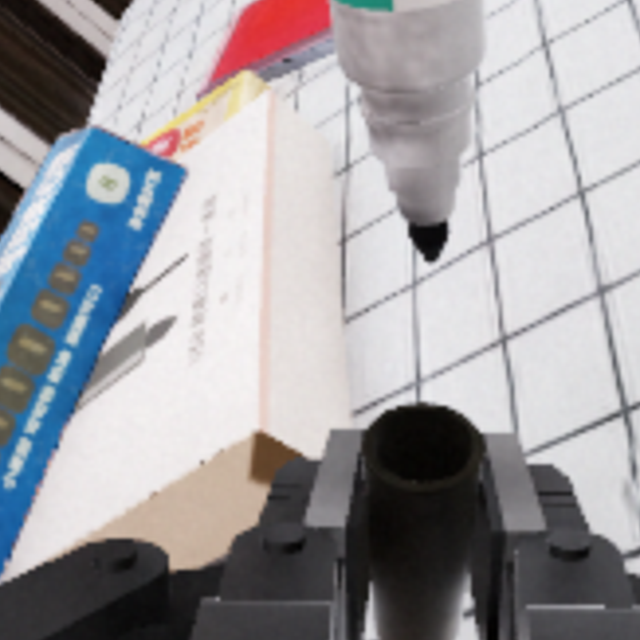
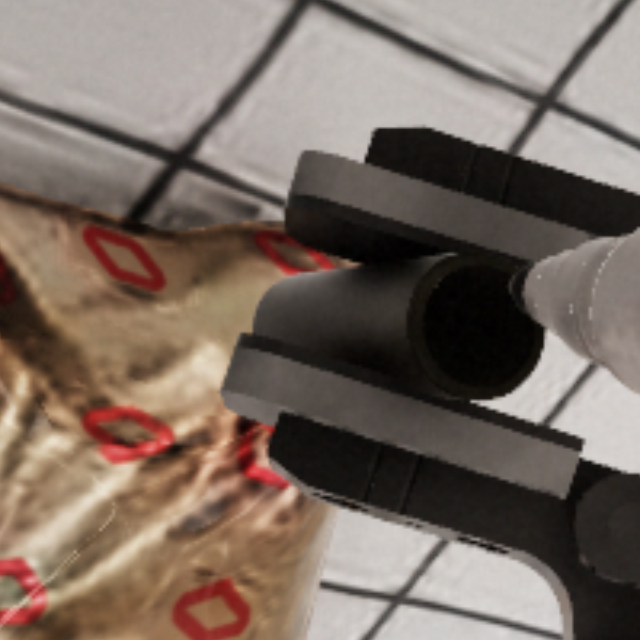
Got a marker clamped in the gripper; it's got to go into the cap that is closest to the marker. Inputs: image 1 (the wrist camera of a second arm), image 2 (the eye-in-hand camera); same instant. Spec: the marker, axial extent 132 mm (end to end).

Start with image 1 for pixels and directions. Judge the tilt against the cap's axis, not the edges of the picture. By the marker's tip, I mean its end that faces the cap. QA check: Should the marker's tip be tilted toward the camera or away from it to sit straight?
The tip should be tilted 1.5° toward the camera.
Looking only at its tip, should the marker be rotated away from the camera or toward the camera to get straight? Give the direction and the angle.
Toward the camera, 1.5°
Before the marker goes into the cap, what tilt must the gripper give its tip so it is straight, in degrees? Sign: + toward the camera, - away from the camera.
+1.5°
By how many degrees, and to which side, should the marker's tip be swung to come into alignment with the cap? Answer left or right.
5.9 degrees, left
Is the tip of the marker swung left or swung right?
It's swung right.
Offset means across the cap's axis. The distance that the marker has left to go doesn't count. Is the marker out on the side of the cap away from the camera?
Yes
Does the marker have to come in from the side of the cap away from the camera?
Yes
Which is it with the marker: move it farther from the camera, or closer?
Move it closer to the camera, 9 mm.
